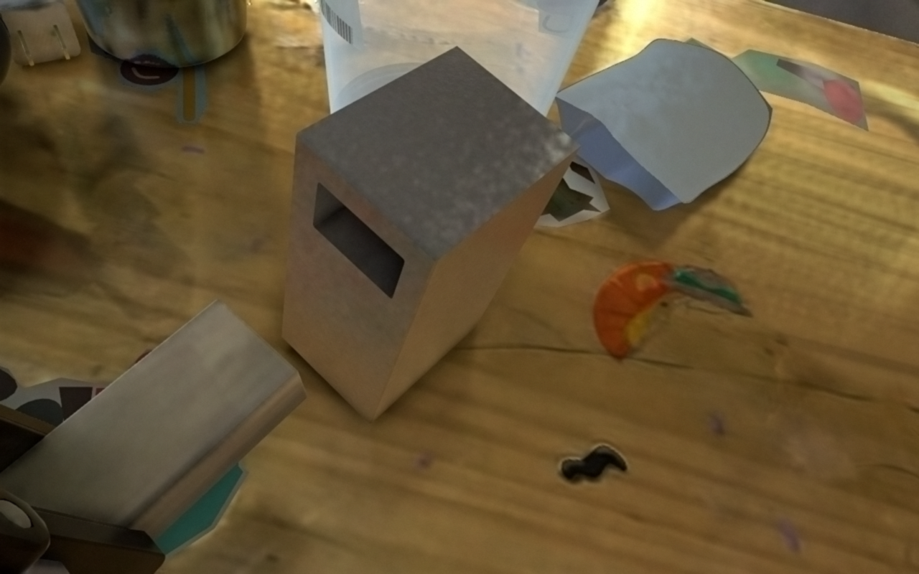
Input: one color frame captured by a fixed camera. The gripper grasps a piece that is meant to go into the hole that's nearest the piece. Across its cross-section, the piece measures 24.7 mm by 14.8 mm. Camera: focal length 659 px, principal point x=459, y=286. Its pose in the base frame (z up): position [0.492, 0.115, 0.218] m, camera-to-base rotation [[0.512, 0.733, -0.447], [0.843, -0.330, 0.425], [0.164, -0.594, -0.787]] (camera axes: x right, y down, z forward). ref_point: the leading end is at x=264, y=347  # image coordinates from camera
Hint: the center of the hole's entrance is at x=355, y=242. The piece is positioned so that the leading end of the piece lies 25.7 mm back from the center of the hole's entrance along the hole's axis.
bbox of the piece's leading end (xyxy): [217, 296, 308, 397]
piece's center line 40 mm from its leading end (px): x=99, y=491
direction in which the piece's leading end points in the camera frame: [0.65, -0.64, 0.41]
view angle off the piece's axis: 81 deg
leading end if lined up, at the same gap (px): x=260, y=309
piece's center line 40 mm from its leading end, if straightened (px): x=86, y=480
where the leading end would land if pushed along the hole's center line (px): x=352, y=282
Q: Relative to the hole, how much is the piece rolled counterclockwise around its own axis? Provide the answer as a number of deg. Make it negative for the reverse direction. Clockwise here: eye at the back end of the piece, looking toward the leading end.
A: +6
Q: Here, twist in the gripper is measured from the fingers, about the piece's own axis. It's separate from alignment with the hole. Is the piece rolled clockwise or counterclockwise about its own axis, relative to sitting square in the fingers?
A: clockwise
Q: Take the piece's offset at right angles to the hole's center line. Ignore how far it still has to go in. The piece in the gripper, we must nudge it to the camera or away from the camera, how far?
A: To the camera, 13.2 mm.
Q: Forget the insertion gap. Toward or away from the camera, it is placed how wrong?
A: Too far away from the camera
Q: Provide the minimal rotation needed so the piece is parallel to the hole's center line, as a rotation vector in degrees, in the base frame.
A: [-9, -3, 0]
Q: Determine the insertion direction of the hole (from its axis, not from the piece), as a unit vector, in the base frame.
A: [-0.32, 0.95, 0.00]
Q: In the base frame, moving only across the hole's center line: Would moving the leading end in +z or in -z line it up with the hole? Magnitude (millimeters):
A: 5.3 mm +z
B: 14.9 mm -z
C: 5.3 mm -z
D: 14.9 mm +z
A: D
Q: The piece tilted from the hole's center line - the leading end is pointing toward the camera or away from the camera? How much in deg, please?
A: toward, 8 deg
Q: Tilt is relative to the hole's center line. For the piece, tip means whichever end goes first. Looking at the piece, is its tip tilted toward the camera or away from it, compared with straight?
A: toward
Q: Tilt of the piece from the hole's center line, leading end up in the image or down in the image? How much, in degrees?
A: up, 5 deg
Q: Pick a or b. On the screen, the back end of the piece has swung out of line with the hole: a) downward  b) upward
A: a
